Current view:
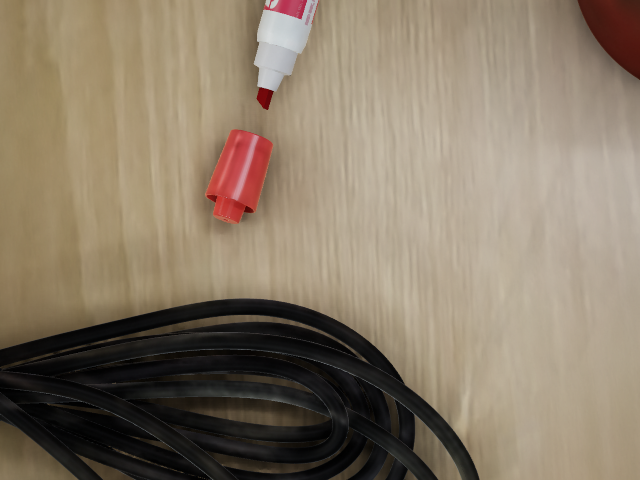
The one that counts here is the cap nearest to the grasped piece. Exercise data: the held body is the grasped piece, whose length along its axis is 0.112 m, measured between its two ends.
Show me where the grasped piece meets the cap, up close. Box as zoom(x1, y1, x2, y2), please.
zoom(190, 40, 340, 190)
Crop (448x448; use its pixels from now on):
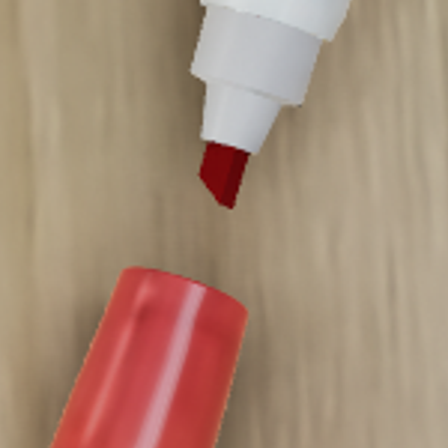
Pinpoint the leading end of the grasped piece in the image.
(217, 204)
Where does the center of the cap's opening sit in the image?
(186, 291)
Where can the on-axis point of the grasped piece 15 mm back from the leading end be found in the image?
(256, 72)
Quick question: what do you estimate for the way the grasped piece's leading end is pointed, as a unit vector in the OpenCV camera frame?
[-0.28, 0.96, 0.04]
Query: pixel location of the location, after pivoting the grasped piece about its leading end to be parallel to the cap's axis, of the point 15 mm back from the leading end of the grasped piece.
(259, 77)
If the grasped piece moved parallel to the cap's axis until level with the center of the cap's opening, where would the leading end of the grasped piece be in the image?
(193, 279)
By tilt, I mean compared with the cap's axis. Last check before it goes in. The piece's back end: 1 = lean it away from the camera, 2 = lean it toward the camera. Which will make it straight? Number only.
1
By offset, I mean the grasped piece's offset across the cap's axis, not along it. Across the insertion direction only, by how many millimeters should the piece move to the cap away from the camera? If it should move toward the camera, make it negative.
+8.0 mm
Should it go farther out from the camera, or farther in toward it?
Farther out from the camera, 8.0 mm.
